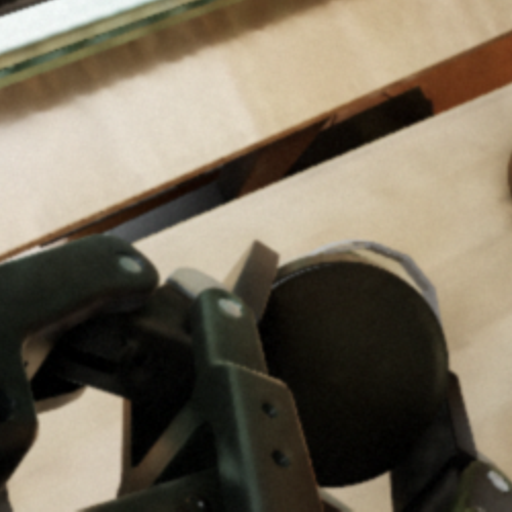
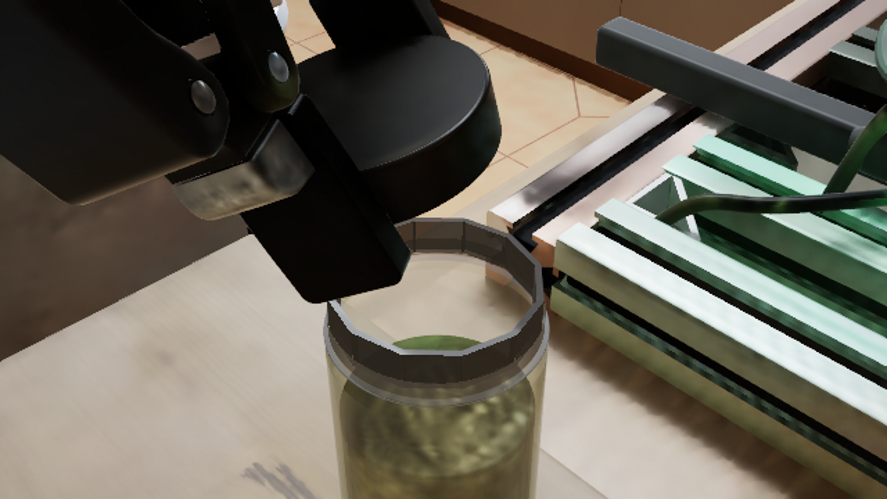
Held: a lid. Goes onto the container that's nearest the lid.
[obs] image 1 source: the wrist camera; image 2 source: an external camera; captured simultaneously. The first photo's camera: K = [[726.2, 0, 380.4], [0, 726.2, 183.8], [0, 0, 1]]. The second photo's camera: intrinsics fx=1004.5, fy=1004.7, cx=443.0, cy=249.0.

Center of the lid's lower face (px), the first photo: (330, 359)
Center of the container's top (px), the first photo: (365, 323)
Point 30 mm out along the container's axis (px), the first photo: (397, 327)
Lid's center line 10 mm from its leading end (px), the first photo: (337, 372)
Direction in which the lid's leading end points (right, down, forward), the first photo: [-0.21, -0.05, 0.98]
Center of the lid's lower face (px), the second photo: (376, 153)
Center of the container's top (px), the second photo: (435, 281)
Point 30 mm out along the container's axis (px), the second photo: (434, 156)
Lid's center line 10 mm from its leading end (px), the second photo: (362, 110)
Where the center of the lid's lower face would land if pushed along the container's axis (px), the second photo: (380, 247)
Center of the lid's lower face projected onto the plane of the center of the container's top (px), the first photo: (313, 353)

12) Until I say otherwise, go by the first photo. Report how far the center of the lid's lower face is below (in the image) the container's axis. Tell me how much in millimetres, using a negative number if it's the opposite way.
7

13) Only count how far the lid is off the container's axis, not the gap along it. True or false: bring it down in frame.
False

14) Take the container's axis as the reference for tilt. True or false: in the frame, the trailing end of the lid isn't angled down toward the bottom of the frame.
False

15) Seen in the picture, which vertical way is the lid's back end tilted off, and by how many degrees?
Down, 11.8°

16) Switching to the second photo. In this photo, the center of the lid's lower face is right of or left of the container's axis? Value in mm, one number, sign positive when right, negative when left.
-11

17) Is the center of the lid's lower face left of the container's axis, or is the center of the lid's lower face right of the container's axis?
Left

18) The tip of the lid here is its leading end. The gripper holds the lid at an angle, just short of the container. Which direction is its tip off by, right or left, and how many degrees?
Right, 12.2 degrees

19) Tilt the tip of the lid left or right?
Left
